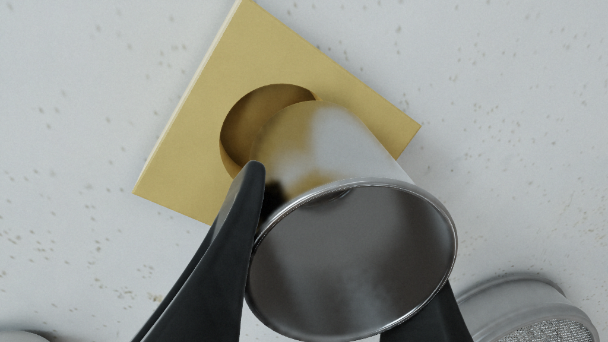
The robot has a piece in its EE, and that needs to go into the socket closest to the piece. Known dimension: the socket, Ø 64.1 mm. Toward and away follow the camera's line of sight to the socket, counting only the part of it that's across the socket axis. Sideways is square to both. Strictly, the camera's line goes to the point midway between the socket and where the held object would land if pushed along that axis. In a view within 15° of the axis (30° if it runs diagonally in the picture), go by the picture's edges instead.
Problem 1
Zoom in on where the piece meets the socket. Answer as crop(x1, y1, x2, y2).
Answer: crop(140, 10, 470, 340)
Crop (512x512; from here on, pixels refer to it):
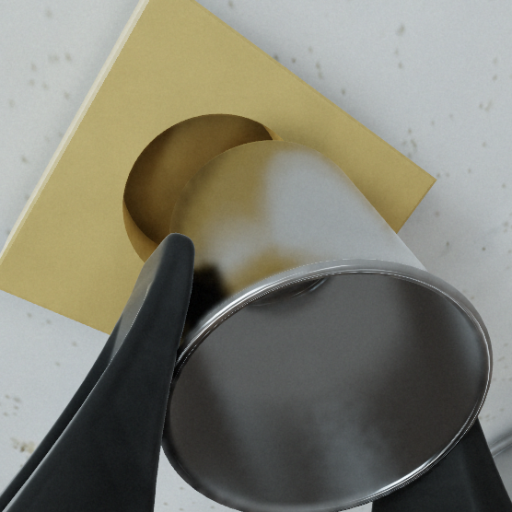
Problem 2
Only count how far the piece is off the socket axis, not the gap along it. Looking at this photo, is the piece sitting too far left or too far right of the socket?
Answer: It's sitting too far right.
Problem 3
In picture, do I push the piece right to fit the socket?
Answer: No
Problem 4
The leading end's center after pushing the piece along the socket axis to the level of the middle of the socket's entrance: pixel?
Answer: (254, 214)
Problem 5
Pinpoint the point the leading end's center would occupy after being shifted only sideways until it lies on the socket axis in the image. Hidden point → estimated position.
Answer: (225, 222)
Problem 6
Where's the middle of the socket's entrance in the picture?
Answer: (218, 208)
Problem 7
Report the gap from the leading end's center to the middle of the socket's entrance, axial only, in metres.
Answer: 0.0141 m
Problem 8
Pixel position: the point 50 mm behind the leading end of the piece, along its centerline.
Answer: (298, 320)
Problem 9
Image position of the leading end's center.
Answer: (264, 228)
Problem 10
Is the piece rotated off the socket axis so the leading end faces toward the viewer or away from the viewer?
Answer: Toward
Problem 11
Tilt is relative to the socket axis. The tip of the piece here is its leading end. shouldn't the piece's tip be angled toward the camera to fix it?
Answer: no
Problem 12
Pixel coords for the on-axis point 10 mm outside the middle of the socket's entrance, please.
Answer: (223, 218)
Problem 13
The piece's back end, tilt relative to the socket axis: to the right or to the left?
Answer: Left
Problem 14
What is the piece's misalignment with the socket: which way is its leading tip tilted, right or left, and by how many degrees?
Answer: Right, 7 degrees
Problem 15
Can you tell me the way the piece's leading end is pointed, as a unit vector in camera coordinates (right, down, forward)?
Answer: [-0.15, -0.49, 0.86]
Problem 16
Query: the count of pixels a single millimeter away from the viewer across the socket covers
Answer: 2.7
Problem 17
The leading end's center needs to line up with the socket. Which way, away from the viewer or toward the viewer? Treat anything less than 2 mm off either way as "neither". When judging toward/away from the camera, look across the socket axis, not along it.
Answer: Toward
